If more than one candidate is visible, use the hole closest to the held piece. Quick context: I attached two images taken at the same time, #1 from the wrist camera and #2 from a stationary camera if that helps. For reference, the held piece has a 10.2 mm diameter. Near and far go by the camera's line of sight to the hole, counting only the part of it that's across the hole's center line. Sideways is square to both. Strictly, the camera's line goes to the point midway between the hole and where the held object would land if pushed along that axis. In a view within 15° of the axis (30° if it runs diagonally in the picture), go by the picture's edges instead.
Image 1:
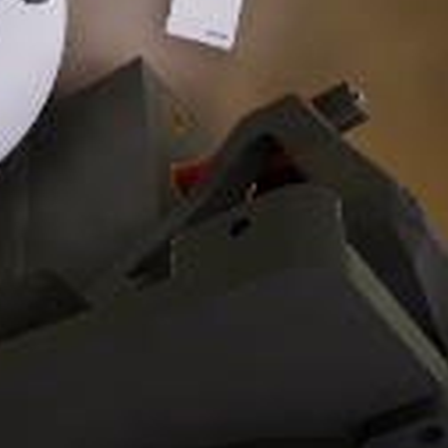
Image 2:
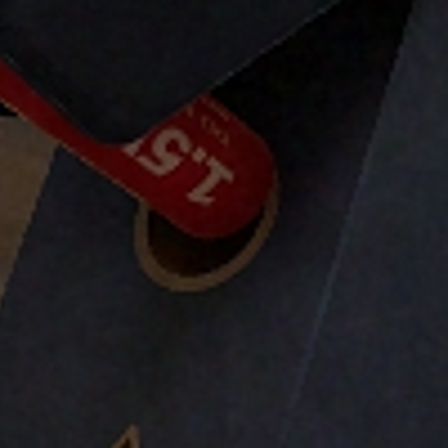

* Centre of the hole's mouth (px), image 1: (188, 190)
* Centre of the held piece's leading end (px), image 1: (187, 192)
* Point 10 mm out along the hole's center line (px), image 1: (226, 170)
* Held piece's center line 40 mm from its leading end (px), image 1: (344, 106)
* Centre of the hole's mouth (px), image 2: (205, 211)
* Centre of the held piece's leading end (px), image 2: (226, 187)
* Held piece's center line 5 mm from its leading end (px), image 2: (191, 160)
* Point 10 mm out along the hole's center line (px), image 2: (132, 159)
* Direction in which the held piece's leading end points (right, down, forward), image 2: [0.37, 0.34, 0.86]
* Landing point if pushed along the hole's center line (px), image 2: (228, 188)
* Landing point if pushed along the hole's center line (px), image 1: (185, 193)
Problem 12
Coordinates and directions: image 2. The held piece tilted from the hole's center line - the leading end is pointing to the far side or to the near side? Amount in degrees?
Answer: 0 degrees
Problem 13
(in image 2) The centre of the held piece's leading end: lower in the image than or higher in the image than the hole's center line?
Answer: Higher
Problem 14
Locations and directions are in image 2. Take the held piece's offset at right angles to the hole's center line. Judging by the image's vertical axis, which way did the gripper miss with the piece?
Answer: Up
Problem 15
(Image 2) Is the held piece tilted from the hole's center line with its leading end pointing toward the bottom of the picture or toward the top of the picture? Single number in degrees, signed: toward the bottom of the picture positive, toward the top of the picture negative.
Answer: 1
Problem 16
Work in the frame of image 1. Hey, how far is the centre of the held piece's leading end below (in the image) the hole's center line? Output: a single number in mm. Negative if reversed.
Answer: 0.2
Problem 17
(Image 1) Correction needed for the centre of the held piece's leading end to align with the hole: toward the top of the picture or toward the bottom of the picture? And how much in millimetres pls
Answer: Up, 0.2 mm
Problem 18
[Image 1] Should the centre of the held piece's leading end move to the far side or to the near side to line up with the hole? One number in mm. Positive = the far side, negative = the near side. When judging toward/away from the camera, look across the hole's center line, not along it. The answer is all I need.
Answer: 2.8
